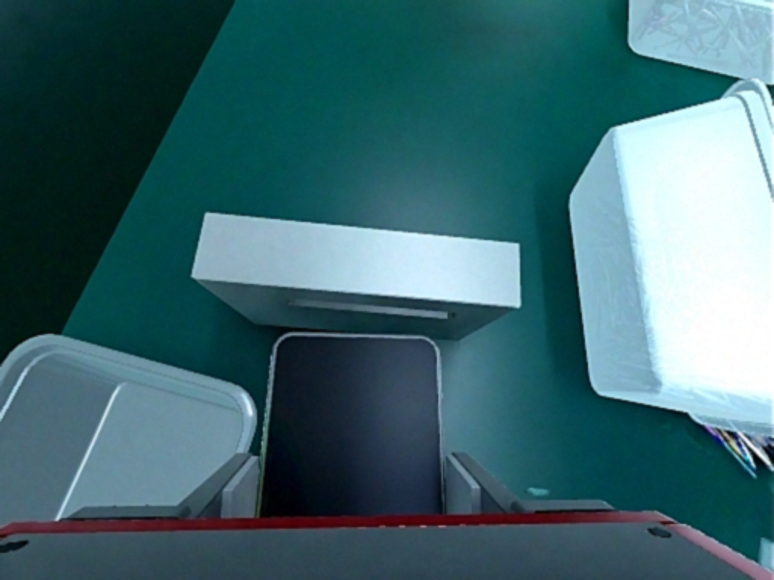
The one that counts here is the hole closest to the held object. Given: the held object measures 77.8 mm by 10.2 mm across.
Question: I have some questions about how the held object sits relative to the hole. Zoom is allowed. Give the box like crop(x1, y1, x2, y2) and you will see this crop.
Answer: crop(220, 210, 540, 530)
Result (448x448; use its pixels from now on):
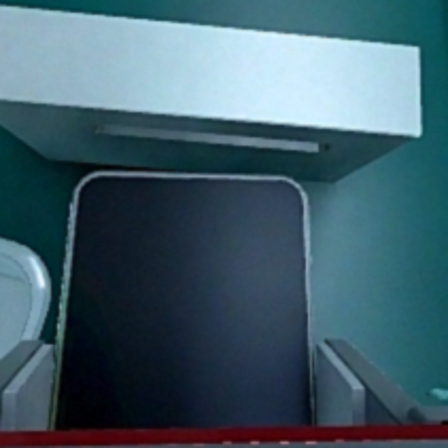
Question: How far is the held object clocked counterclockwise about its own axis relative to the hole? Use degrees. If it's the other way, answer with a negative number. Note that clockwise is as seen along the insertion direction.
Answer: -1
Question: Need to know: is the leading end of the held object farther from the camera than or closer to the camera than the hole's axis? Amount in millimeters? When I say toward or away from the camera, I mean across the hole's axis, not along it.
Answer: Hard to tell from this view: somewhere between 2 mm farther and 16 mm farther. I'd look again from closer, or from another side.
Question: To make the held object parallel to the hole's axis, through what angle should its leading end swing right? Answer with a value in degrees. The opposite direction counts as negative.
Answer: 4
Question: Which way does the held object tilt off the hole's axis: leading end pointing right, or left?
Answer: left
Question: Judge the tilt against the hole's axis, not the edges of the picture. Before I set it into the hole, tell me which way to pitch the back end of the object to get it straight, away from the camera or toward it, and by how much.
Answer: Away from the camera by 4°
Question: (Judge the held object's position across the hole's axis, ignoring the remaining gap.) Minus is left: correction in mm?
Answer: 6 mm
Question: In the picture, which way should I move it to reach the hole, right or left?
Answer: right
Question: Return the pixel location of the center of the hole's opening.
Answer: (212, 138)
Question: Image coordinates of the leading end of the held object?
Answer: (192, 174)
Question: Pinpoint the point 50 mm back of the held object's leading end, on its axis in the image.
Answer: (188, 332)
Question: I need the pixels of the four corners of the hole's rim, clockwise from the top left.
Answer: (88, 123), (335, 144), (325, 152), (95, 132)
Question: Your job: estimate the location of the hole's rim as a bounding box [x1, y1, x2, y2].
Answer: [88, 123, 335, 152]
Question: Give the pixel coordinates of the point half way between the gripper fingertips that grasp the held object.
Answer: (186, 390)
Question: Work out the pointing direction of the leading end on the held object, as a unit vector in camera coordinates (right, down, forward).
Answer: [0.00, -0.94, 0.34]
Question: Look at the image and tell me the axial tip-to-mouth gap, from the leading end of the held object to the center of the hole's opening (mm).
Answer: 12 mm
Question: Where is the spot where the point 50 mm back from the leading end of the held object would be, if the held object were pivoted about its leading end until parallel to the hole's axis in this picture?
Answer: (178, 330)
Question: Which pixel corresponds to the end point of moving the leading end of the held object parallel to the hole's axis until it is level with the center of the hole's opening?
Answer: (196, 140)
